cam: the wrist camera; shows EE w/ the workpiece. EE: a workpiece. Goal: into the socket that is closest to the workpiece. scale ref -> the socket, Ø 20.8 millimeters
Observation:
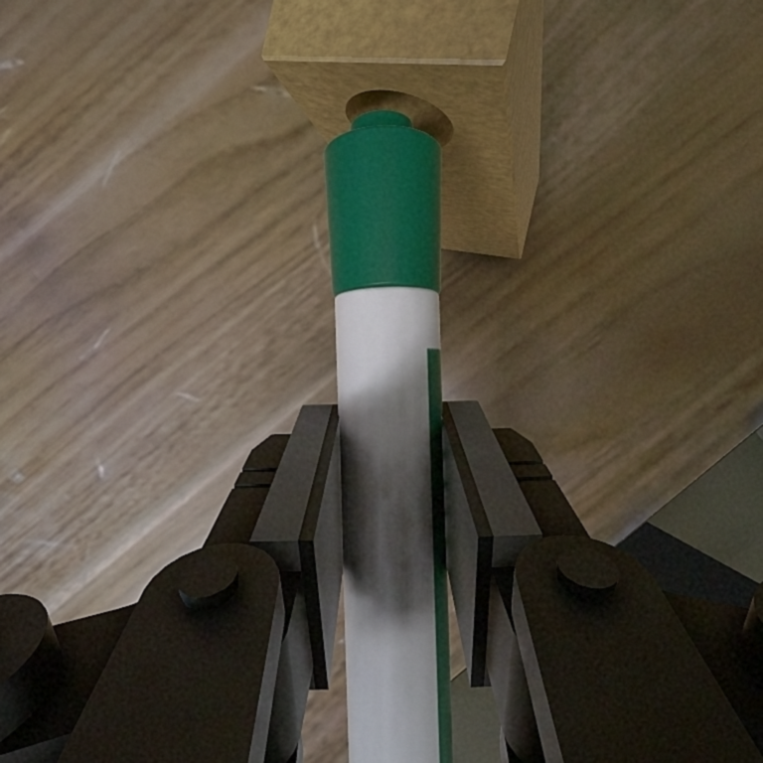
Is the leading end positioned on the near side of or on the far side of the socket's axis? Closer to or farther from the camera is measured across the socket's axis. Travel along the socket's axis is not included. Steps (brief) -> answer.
Leading end at [381, 125], socket at [399, 123]
Gap along the axis ≈ 8.1 mm
Pushed straight in, it lands at [392, 75]
Its miss has a component of 44.2 px to the near side
Scale that way ≈ 3.11 px/mm
Offset = 44.2 / 3.11 = 14.2 mm
=> Near side
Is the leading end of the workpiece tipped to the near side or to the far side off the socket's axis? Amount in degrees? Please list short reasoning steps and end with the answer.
If it were straight, the workpiece would be seen about 64° from end-on
It's seen about 63° from end-on
Its rear end leans 64 - 63 = 1° to the near side, so its leading end points to the far side
=> Far side, 1°
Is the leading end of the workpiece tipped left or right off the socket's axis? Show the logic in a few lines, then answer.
Leading end at [381, 125]
50 mm back along its center line: [391, 438]
If it were straight, that would be at [314, 431]
The difference has a component of 75.6 px right
At about 6.23 px/mm, that's 75.6 / 6.23 = 12.1 mm
Its rear end leans asin(12.1 / 50) = 14° that way, so its leading end points left
=> Left
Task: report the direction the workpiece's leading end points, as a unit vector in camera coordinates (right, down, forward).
[-0.03, -1.00, 0.00]
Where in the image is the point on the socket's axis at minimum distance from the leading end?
[390, 166]
